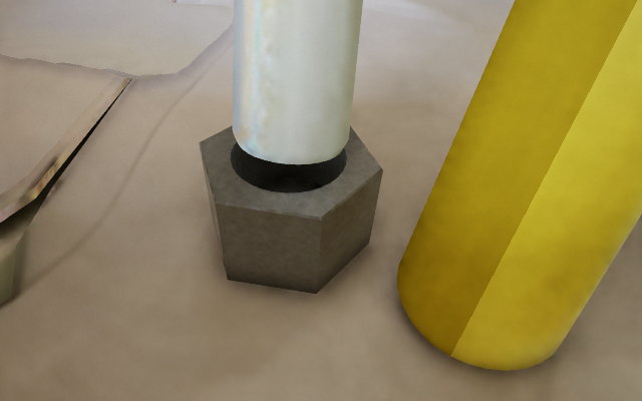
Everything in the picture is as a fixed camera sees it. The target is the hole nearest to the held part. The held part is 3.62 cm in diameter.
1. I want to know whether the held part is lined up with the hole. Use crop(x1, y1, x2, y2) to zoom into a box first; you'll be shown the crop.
crop(150, 0, 470, 320)
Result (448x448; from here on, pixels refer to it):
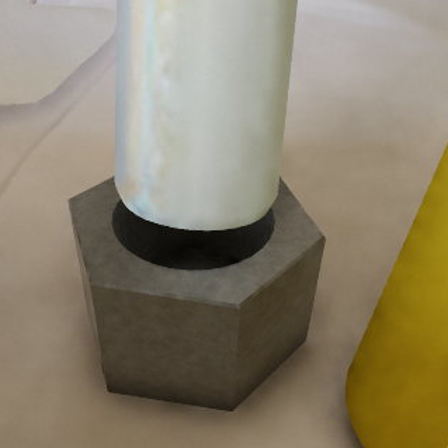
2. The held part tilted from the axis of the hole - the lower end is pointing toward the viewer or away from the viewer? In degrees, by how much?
toward, 11°
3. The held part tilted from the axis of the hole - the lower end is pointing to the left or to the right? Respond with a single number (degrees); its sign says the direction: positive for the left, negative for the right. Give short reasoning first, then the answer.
Lower end at [196, 197]
30 mm back along its center line: [205, 59]
If it were straight, that would be at [196, 67]
The difference has a component of 8.4 px to the right
At about 5.1 px/mm, that's 8.4 / 5.1 = 1.6 mm
Its top leans asin(1.6 / 30) = 3° that way, so its lower end points to the left
Answer: 3
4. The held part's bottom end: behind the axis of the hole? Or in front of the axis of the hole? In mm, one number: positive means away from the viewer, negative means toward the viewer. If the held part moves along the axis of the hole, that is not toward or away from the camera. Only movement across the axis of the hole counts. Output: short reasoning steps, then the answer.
Lower end at [196, 197], hole at [194, 216]
Gap along the axis ≈ 4.9 mm
Pushed straight in, it lands at [196, 215]
Its miss has a component of 1.6 px away from the viewer
Scale that way ≈ 2.56 px/mm
Offset = 1.6 / 2.56 = 0.6 mm
Answer: 0.6
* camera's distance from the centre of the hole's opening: 13.6 cm
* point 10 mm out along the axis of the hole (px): [194, 179]
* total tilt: 12°
